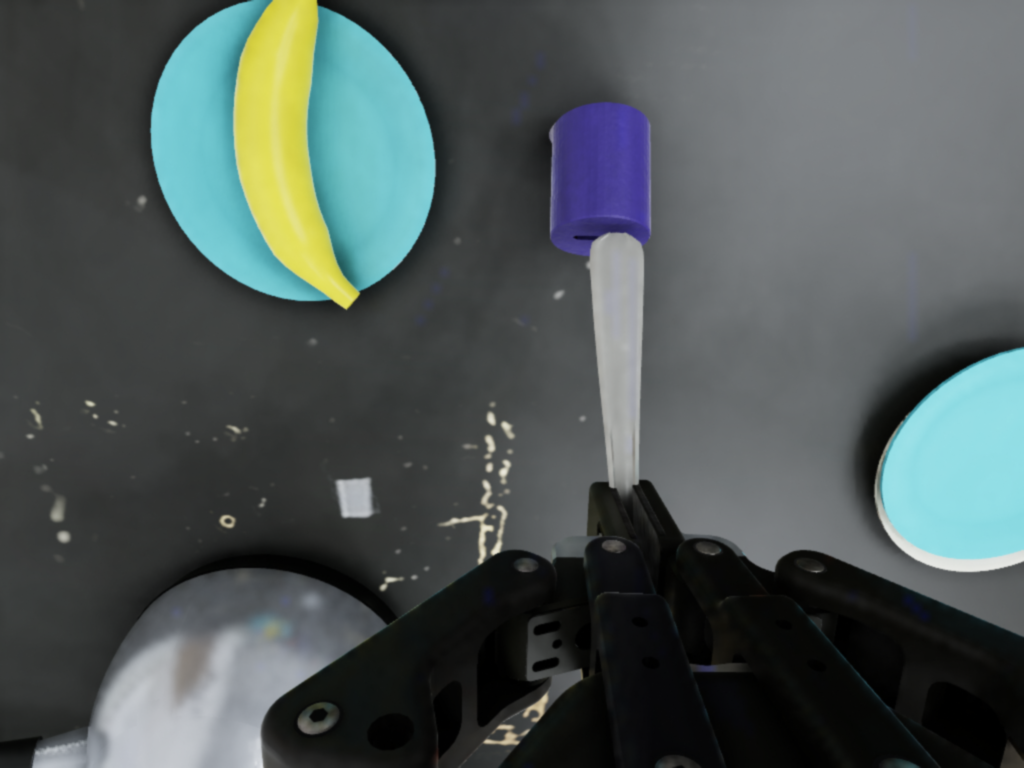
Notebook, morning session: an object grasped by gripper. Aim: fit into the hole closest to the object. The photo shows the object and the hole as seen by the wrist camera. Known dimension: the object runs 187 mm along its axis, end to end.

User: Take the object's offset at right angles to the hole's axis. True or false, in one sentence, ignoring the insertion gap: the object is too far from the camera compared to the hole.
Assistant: False, it is not too far from the camera.

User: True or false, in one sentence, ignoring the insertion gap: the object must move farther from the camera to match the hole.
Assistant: True, it must move farther from the camera.

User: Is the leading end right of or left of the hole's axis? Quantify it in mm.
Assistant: Right, 5.0 mm

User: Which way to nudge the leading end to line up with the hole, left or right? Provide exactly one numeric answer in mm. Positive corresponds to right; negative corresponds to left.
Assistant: -5.0

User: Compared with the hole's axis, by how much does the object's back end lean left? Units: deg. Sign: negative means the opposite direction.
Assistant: -2

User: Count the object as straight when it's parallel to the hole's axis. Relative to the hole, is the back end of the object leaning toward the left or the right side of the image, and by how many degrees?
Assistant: Toward the right side, 2 degrees

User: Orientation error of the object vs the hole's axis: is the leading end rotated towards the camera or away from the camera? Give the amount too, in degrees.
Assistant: Away, 1 degree

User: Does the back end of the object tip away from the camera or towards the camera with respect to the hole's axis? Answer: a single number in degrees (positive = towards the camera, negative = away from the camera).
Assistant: 1

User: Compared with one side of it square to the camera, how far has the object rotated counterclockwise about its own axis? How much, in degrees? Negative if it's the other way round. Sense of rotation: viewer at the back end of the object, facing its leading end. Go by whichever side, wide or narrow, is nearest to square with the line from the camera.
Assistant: -11

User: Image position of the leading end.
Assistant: (616, 233)

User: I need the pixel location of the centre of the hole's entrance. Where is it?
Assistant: (599, 238)

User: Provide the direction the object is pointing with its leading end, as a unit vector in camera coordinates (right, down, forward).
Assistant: [0.01, -0.98, 0.19]

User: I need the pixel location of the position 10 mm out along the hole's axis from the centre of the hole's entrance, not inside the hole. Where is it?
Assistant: (599, 268)

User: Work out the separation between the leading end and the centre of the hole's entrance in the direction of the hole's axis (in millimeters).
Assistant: 2.9 mm

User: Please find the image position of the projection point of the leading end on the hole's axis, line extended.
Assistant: (599, 246)

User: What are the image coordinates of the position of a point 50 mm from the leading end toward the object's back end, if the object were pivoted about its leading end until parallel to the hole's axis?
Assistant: (615, 400)

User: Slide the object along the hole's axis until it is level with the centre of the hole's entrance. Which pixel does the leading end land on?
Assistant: (616, 224)
